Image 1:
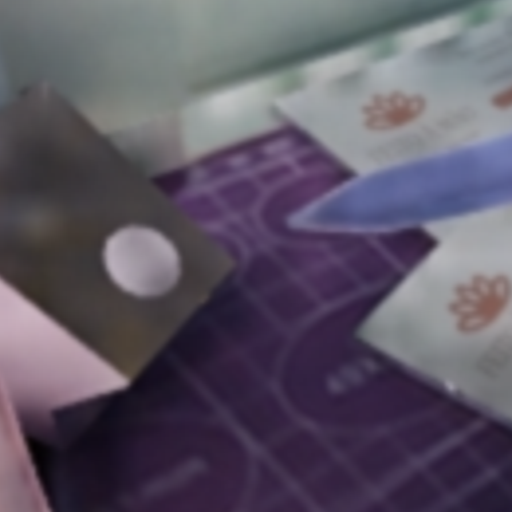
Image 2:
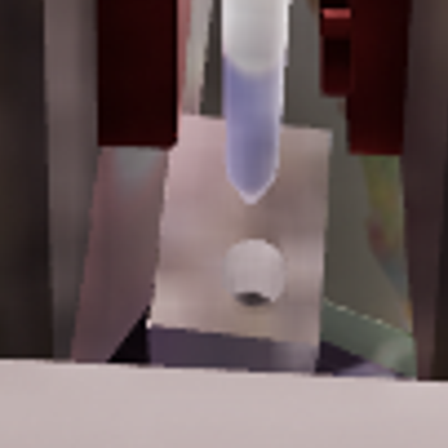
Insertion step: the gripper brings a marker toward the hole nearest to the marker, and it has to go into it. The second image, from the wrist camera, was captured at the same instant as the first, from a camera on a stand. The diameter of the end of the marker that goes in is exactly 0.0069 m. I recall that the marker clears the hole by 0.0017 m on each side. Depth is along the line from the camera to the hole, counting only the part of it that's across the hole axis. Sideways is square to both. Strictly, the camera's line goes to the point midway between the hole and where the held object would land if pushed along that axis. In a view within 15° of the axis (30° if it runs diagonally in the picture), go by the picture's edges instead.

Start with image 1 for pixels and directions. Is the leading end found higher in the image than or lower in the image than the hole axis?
lower
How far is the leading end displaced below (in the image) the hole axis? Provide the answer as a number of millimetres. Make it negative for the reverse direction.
3.4
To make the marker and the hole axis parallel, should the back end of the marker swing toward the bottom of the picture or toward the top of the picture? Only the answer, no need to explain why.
up
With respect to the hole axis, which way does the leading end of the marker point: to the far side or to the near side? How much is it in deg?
1° to the near side
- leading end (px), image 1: [292, 222]
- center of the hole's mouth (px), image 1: [143, 261]
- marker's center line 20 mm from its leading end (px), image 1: [408, 194]
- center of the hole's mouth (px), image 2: [253, 272]
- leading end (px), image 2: [250, 198]
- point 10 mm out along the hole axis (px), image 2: [256, 247]
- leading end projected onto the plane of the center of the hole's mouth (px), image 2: [243, 291]
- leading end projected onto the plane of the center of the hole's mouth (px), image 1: [154, 283]
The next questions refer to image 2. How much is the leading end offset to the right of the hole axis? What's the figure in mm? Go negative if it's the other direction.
-1.4
